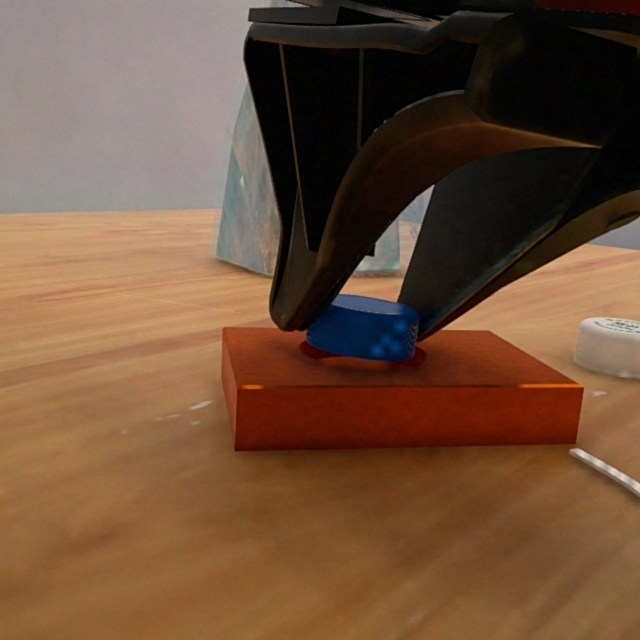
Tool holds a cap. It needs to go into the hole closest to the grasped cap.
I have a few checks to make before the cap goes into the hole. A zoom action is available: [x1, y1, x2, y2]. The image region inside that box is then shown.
[210, 220, 460, 470]
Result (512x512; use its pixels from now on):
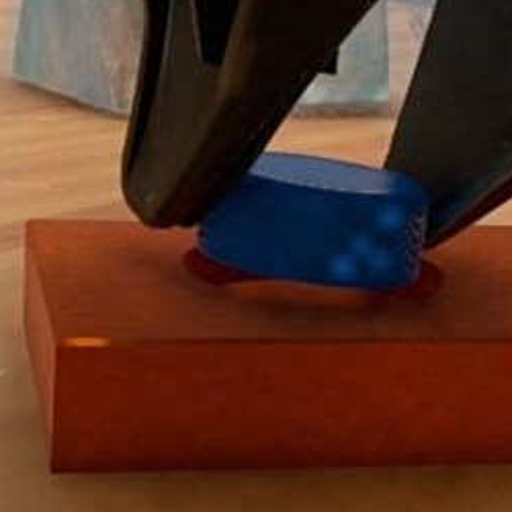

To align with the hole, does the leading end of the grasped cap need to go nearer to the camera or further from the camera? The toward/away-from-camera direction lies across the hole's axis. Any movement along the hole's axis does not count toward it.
Further

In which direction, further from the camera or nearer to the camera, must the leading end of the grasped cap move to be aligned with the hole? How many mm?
3.5 mm further
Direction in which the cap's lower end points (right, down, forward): [-0.14, 0.97, 0.19]
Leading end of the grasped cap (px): [306, 257]
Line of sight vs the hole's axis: 75 degrees

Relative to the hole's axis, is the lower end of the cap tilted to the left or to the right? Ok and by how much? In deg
4 degrees left

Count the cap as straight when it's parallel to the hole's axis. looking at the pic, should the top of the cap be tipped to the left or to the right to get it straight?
left

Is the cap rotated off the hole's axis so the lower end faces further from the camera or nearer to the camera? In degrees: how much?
2 degrees nearer

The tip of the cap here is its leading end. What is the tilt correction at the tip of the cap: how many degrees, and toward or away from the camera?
2° away from the camera
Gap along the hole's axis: 2.1 mm
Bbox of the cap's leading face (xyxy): [194, 229, 417, 289]

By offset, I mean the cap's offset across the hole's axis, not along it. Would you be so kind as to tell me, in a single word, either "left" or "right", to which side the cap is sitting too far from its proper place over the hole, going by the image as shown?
left

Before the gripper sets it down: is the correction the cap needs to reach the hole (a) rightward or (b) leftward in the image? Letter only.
a
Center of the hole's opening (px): [313, 266]
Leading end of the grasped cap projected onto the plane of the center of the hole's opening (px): [304, 272]
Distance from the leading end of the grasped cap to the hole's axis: 3.7 mm
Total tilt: 5 degrees
